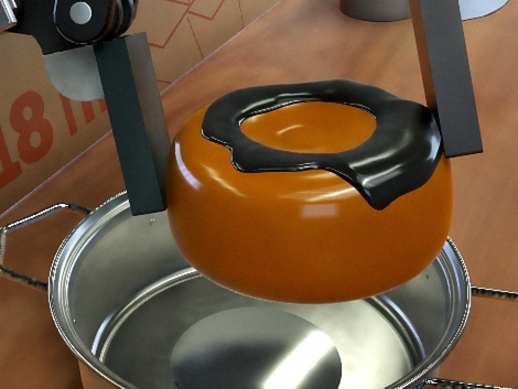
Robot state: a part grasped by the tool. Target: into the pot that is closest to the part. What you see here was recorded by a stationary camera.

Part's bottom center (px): [306, 230]
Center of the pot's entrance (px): [253, 263]
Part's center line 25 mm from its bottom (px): [303, 128]
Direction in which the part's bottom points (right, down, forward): [0.09, 0.91, 0.41]
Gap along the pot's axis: 16 mm
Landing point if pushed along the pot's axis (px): [305, 287]
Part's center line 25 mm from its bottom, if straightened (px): [308, 130]
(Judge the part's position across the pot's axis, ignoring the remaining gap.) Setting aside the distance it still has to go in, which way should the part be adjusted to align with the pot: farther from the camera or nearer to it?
Farther
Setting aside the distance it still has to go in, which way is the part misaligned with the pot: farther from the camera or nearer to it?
Nearer
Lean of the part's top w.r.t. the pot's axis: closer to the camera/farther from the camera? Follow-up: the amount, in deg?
Farther, 3 degrees
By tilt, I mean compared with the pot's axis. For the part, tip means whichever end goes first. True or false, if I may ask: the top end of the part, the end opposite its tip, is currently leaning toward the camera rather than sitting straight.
False
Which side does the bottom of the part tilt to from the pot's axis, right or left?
Right
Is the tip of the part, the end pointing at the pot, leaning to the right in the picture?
Yes
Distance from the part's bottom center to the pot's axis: 15 mm
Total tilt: 3 degrees
